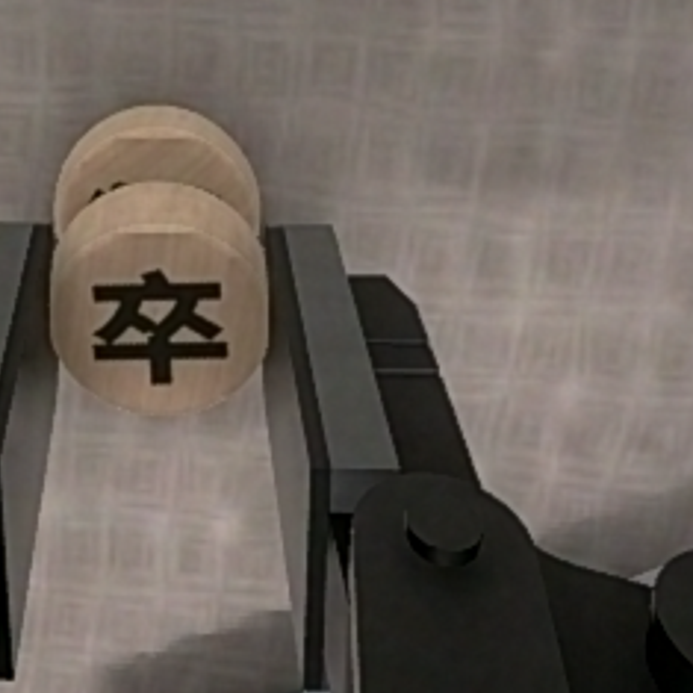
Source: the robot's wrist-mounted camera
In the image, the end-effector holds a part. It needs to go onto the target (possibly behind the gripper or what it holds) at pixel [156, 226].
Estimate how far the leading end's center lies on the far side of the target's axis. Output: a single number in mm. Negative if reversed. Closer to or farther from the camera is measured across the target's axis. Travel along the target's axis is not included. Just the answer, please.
3

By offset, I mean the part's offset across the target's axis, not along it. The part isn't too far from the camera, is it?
Yes, it is.

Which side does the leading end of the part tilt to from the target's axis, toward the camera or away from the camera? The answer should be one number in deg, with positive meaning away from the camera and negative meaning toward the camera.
-8

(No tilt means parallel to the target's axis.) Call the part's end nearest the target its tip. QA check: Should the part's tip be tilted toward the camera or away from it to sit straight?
The tip should be tilted 8° away from the camera.

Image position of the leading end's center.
(159, 269)

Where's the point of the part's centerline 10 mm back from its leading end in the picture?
(158, 323)

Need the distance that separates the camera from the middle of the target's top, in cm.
13.7 cm

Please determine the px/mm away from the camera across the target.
8.2

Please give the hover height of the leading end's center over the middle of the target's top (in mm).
4 mm

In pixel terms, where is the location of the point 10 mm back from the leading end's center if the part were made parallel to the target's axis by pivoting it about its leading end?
(158, 311)

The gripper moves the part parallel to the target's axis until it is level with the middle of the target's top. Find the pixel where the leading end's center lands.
(160, 252)
